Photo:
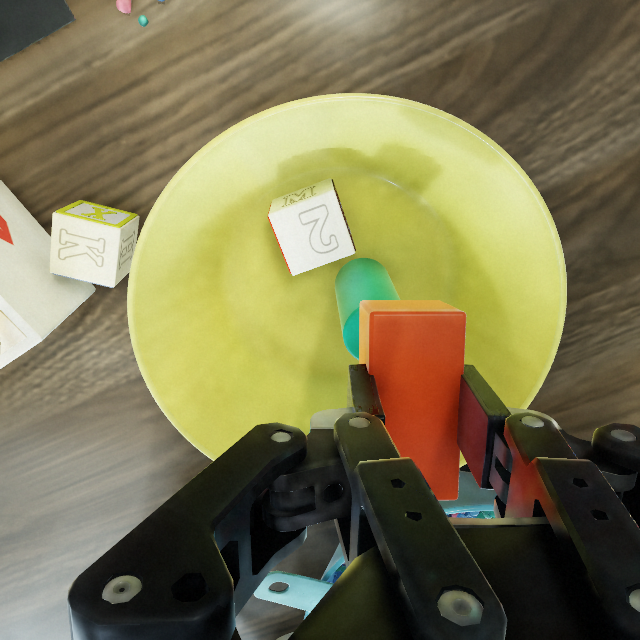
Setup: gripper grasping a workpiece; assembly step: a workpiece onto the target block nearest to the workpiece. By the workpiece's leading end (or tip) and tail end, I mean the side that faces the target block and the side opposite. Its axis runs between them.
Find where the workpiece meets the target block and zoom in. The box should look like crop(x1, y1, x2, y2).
crop(240, 270, 510, 540)
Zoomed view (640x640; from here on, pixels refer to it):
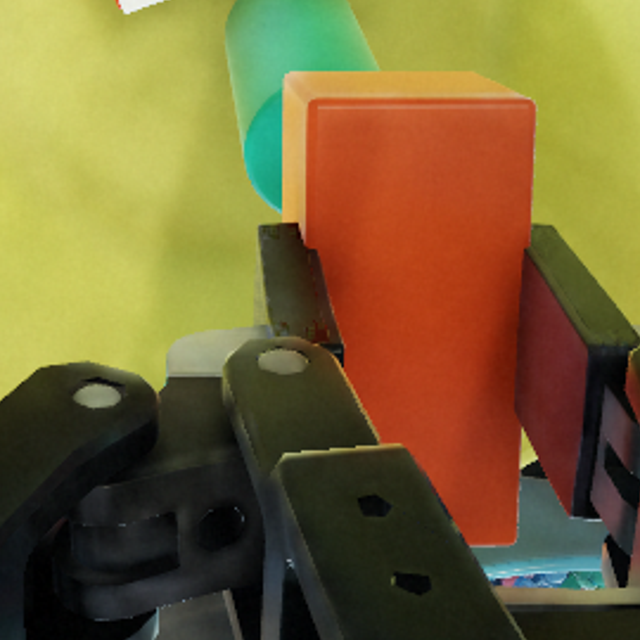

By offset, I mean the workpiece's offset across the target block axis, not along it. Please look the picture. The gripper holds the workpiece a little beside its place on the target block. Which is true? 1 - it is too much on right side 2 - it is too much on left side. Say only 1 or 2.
1

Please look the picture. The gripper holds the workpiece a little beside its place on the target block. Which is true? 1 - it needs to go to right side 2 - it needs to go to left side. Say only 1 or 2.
2

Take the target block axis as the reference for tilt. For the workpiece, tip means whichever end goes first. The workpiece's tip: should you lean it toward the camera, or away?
toward

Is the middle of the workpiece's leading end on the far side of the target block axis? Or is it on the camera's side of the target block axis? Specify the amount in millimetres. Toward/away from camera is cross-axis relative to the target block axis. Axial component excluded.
5.5 mm to the far side

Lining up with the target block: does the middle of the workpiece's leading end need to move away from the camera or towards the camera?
towards

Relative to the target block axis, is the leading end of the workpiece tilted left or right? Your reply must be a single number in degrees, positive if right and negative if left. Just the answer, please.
-4

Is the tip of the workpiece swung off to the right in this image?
No.
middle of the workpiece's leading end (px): (375, 267)
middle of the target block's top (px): (326, 152)
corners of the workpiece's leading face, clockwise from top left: (282, 70), (477, 70), (463, 453), (277, 455)
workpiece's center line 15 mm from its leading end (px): (393, 296)
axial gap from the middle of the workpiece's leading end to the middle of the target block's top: 31.3 mm
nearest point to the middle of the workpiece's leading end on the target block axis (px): (353, 240)
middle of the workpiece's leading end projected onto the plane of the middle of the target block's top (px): (345, 176)
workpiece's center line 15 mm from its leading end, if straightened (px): (393, 321)
